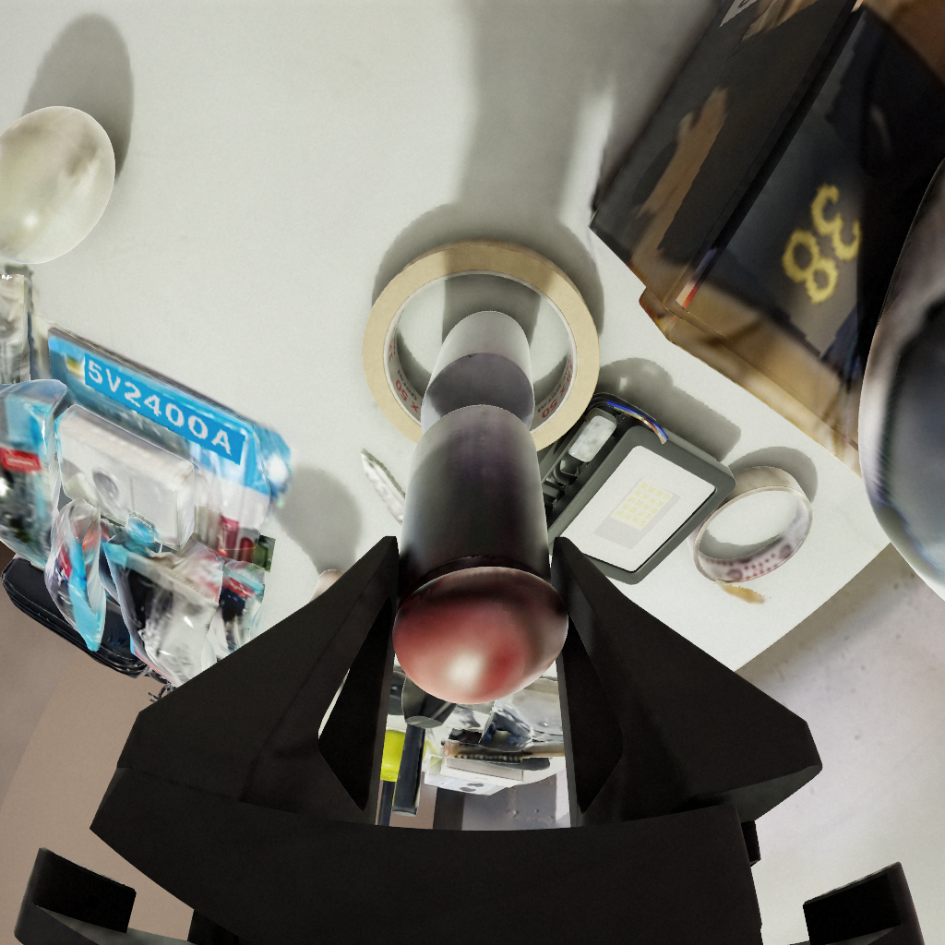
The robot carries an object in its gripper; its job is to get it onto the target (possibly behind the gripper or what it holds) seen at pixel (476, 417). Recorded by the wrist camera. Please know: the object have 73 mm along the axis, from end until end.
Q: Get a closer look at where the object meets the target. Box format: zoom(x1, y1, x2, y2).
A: zoom(200, 250, 790, 840)
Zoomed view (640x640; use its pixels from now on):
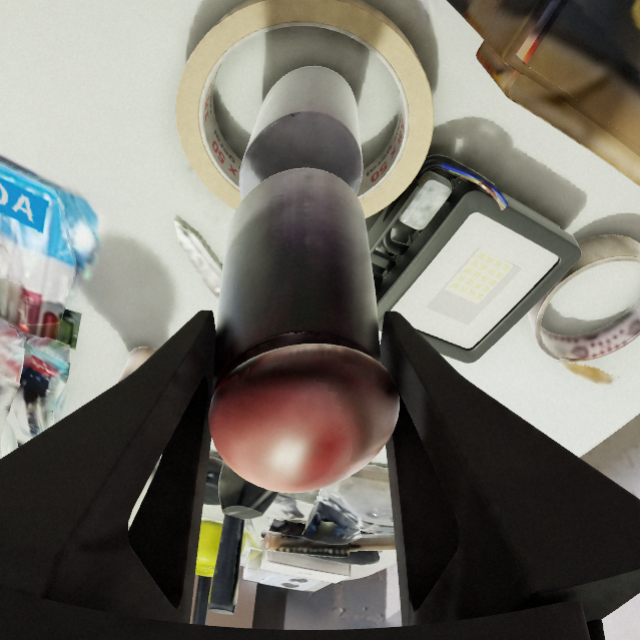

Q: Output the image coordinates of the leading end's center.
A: [294, 242]

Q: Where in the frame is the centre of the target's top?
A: [299, 181]

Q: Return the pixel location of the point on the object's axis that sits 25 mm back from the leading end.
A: [295, 298]

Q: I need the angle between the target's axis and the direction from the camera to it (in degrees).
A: 31 degrees

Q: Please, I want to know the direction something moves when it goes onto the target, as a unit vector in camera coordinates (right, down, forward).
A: [0.07, -0.60, 0.79]

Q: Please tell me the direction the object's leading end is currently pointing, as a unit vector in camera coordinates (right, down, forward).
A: [0.00, -0.56, 0.83]

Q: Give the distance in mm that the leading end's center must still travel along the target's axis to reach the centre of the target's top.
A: 24 mm

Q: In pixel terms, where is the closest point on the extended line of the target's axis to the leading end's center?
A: [294, 224]

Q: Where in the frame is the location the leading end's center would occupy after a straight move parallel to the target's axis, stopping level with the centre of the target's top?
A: [300, 198]

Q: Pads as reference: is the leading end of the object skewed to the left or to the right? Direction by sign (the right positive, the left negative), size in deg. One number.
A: -1

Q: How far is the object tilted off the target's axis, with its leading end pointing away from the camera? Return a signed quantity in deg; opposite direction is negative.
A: +4

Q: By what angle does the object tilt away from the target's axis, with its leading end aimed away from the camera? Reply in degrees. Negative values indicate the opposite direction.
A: +4

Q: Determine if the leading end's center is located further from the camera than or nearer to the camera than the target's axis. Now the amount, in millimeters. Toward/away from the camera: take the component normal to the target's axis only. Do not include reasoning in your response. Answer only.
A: further, 6 mm

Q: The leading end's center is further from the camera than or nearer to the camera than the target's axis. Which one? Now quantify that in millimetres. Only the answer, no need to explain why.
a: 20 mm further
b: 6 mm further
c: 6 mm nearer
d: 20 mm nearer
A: b

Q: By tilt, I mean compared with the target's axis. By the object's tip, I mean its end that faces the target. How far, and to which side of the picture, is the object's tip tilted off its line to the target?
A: 4° to the left

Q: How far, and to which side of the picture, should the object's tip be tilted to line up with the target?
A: 4° to the right

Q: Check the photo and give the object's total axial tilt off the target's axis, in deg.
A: 5 degrees
